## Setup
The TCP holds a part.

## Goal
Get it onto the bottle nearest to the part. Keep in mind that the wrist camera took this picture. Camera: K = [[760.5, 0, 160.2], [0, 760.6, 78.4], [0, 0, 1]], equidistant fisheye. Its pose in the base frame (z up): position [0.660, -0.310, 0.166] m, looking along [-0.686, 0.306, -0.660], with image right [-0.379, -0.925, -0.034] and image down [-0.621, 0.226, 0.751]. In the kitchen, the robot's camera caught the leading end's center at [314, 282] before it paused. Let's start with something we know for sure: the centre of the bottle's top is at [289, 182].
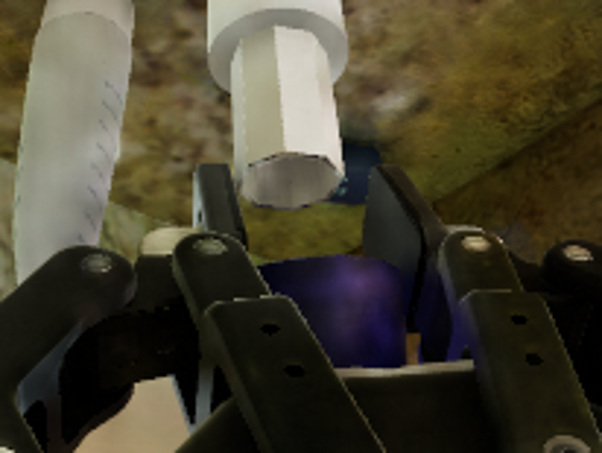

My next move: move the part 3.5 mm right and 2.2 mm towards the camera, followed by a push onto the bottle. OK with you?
No. That move goes the wrong way. Tilt the part's rear end 9.7 degrees towards the camera, pivoting on its leading end. Move the part 3.5 mm left and 2.2 mm towards the camera. Then slide it straight on.

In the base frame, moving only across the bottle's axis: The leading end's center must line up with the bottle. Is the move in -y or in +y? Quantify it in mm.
3.0 mm +y

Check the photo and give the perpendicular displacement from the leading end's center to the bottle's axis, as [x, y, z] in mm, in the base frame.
[2.8, 3.0, 0.0]

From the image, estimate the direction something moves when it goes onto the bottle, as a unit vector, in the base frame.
[0.00, 0.00, -1.00]

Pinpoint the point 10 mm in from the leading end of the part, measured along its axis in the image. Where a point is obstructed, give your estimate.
[316, 330]

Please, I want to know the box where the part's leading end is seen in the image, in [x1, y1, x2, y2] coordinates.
[227, 254, 401, 304]

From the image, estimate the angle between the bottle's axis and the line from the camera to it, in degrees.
56.7

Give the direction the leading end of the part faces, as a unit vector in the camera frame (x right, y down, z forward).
[0.02, -0.85, 0.52]

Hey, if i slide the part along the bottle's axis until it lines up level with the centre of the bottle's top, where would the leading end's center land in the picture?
[306, 186]
